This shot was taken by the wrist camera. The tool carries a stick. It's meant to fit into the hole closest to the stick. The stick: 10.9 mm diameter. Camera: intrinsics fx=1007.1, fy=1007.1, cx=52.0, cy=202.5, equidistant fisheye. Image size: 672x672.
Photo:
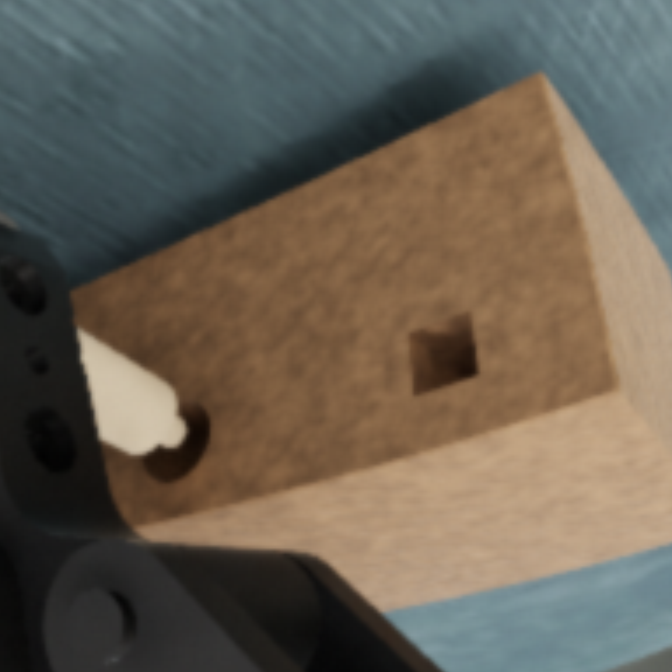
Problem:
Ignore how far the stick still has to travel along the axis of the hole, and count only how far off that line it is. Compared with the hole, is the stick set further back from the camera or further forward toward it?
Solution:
Further forward
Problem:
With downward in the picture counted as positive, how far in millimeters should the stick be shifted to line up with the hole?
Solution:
+0.9 mm
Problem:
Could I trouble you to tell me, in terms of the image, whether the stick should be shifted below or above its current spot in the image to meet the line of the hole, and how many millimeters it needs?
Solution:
Below, 0.9 mm
